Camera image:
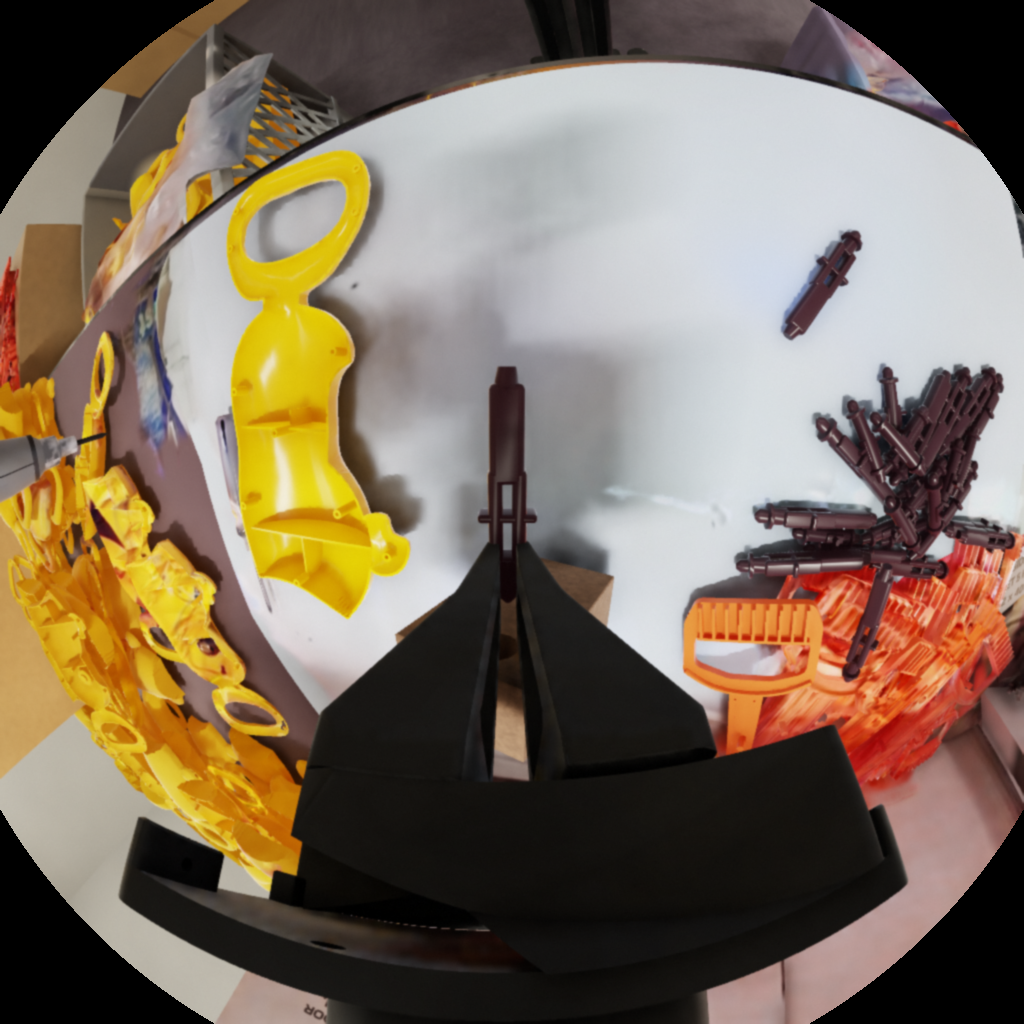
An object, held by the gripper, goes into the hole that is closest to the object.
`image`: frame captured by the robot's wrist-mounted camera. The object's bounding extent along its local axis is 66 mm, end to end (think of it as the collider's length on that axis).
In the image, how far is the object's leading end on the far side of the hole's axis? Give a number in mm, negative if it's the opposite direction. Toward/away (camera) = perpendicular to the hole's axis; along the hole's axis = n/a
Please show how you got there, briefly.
Leading end at [507, 600], hole at [498, 646]
Gap along the axis ≈ 15.1 mm
Pushed straight in, it lands at [507, 640]
Its miss has a component of 5.4 px away from the camera
Scale that way ≈ 1.98 px/mm
Offset = 5.4 / 1.98 = 2.7 mm
Answer: 2.7

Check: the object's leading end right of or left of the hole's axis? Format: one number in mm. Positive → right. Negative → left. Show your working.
Leading end at [507, 600], hole at [498, 646]
Gap along the axis ≈ 15.1 mm
Pushed straight in, it lands at [507, 640]
Its miss has a component of 9.4 px right
Scale that way ≈ 3.22 px/mm
Offset = 9.4 / 3.22 = 2.9 mm
Answer: 2.9

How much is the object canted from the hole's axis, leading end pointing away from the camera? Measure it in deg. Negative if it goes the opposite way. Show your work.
If it were straight, the object would be seen about 57° from end-on
It's seen about 57° from end-on
Its back end leans 57 - 57 = 0°
Answer: 0

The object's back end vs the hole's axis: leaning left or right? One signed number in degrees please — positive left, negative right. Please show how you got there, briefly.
Leading end at [507, 600]
50 mm back along its center line: [506, 430]
If it were straight, that would be at [508, 429]
The difference has a component of 2.0 px left
At about 3.98 px/mm, that's 2.0 / 3.98 = 0.5 mm
Its back end leans asin(0.5 / 50) = 1° that way, so its leading end points right
Answer: 1
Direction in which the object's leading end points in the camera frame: [0.00, 0.94, 0.35]
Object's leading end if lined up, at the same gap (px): [497, 606]
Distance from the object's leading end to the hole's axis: 4.0 mm
